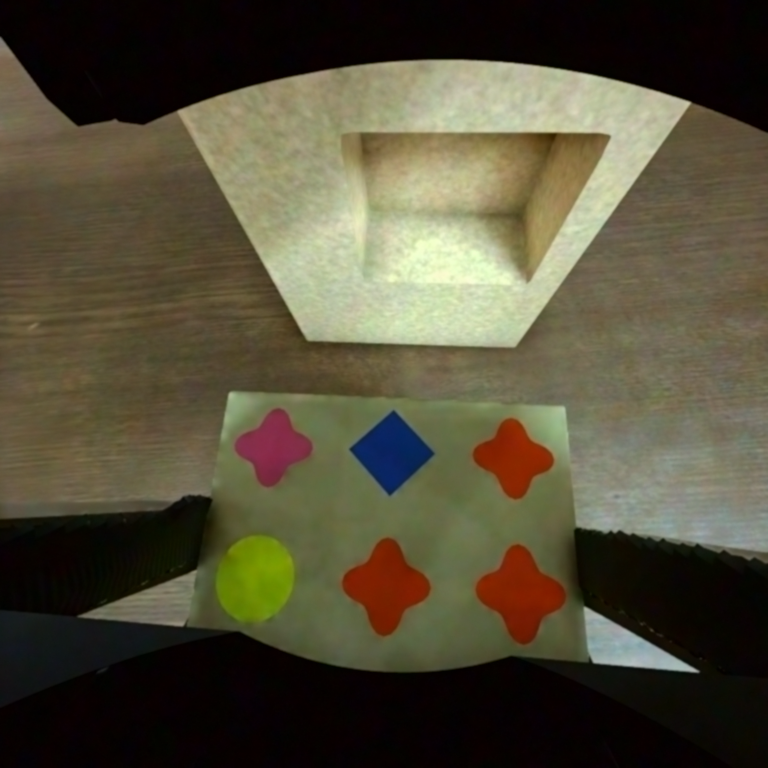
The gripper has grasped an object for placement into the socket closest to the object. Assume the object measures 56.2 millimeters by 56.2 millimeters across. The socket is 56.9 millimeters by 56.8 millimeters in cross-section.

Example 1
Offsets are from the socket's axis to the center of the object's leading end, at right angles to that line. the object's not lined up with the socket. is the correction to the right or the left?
to the right

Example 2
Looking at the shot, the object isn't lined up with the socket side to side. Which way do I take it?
Right

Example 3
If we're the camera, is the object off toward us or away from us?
toward us
